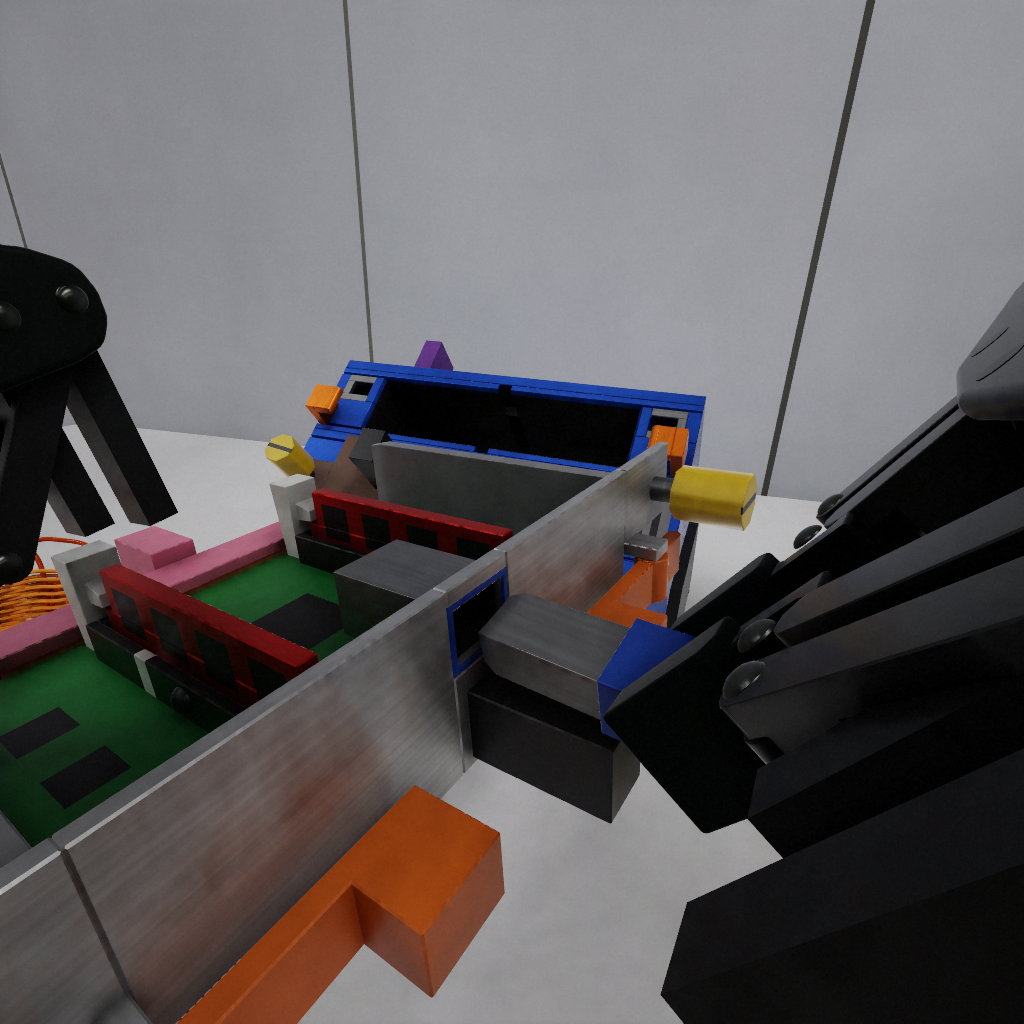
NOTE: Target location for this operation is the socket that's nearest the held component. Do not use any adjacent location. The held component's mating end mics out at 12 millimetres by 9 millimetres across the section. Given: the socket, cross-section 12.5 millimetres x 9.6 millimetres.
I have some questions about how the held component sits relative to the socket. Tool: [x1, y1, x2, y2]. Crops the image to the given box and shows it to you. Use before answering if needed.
[360, 490, 610, 740]
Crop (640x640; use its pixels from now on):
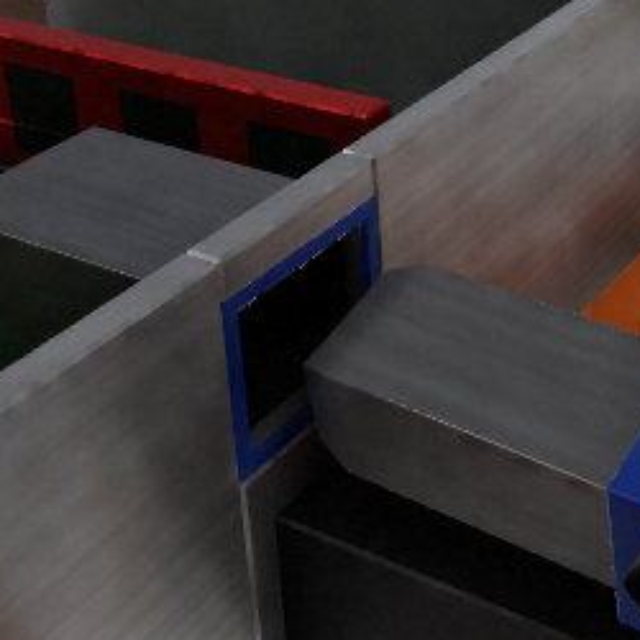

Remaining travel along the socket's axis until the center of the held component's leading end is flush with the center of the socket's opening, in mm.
3 mm

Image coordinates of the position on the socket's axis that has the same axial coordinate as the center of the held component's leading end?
[350, 348]

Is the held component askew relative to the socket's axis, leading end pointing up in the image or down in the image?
up

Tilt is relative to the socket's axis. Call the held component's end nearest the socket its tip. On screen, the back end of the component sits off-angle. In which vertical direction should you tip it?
Up

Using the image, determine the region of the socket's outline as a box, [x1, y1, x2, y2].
[244, 230, 370, 447]

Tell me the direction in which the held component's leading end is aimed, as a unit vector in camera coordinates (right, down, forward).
[-0.82, -0.21, 0.53]

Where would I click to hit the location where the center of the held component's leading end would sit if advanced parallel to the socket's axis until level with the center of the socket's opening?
[313, 339]

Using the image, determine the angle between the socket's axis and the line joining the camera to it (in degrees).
57°

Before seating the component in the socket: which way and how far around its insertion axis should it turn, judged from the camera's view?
clockwise 13°

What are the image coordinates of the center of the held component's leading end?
[351, 352]

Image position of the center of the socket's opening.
[311, 335]

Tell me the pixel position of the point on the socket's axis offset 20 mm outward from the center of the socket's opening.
[569, 421]
